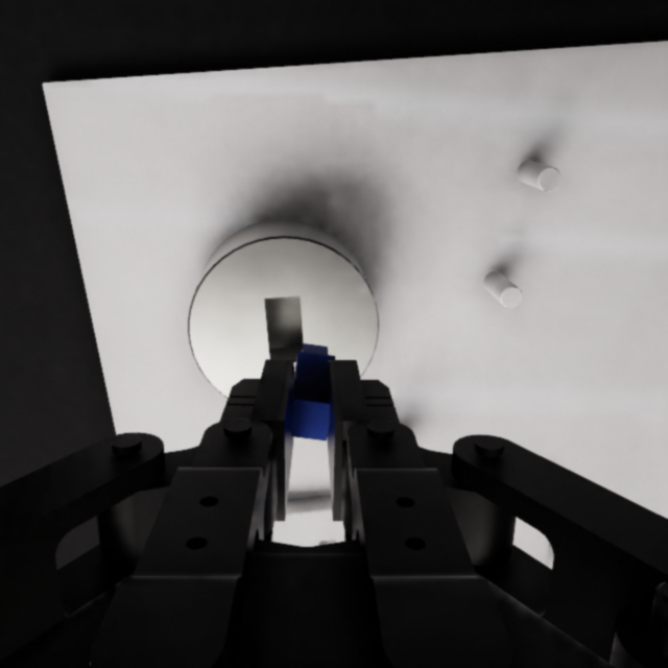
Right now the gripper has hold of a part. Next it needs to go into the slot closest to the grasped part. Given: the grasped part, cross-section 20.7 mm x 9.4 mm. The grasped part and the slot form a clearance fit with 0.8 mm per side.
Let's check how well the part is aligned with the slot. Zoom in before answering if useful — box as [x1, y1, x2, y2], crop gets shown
[220, 260, 420, 460]
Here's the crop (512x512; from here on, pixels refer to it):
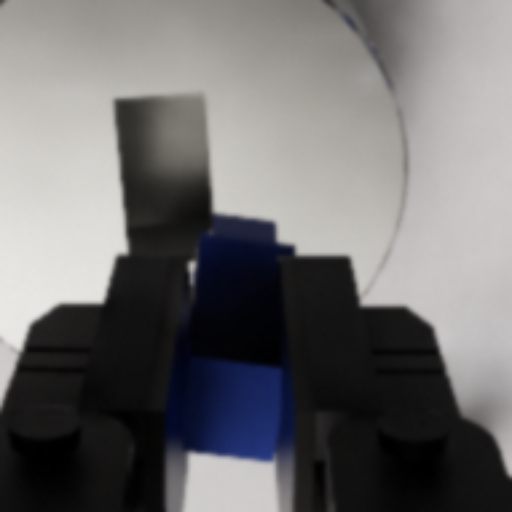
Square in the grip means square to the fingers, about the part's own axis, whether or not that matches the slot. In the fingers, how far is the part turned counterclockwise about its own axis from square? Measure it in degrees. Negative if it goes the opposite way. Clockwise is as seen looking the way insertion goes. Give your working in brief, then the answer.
Across its leading end, its midline runs from (200, 292) to (262, 301)
Square in the fingers, that would run from (200, 296) to (262, 297)
So it's rolled about 8° clockwise
Answer: -8
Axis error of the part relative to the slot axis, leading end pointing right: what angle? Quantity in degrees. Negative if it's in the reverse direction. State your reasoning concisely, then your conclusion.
Leading end at (231, 297)
20 mm back along its center line: (232, 380)
If it were straight, that would be at (245, 386)
The difference has a component of 12.5 px left
At about 10.75 px/mm, that's 12.5 / 10.75 = 1.2 mm
Its rear end leans asin(1.2 / 20) = 3° that way, so its leading end points right
Answer: 3
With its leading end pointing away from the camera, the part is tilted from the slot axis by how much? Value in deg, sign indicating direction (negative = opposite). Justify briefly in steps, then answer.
If it were straight, the part would be seen about 25° from end-on
It's seen about 23° from end-on
Its rear end leans 25 - 23 = 2° towards the camera, so its leading end points away from the camera
Answer: 2
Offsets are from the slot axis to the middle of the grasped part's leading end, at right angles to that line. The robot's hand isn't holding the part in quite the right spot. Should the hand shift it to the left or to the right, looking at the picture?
It should shift it to the left.
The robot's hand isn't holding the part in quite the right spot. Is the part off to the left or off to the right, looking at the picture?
It's off to the right.
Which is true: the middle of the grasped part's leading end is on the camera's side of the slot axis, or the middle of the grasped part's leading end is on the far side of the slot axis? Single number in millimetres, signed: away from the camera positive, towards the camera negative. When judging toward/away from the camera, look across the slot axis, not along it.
0.5
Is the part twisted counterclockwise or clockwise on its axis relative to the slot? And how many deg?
12° clockwise
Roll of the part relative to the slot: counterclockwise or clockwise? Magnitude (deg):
12° clockwise
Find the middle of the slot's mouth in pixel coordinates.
(166, 181)
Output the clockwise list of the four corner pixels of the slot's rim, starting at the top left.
(113, 99), (204, 92), (216, 259), (129, 267)
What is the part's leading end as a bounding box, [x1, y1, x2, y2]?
[188, 212, 275, 378]
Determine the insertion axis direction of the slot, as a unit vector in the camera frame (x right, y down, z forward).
[-0.10, -0.36, 0.93]
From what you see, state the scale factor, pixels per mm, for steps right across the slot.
8.1
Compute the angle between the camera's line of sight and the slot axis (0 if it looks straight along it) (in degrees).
21
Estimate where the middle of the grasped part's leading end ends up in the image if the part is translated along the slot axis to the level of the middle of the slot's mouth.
(214, 179)
